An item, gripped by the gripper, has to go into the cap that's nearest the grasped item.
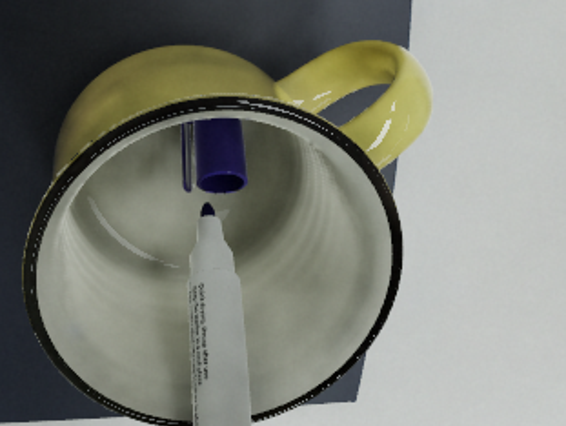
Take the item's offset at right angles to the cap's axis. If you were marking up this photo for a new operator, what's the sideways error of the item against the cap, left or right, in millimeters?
Left, 5.0 mm
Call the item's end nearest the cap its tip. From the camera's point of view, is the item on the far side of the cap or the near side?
The far side
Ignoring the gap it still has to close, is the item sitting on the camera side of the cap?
No
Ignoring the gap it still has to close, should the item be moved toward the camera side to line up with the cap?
Yes
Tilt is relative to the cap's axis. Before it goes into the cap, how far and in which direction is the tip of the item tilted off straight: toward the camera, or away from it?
15° away from the camera
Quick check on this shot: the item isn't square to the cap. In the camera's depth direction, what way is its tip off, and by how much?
Away from the camera, 15°
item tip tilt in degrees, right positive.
-2
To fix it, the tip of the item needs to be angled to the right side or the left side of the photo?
It needs to be angled to the right side.
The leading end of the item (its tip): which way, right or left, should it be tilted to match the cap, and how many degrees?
Right, 2°
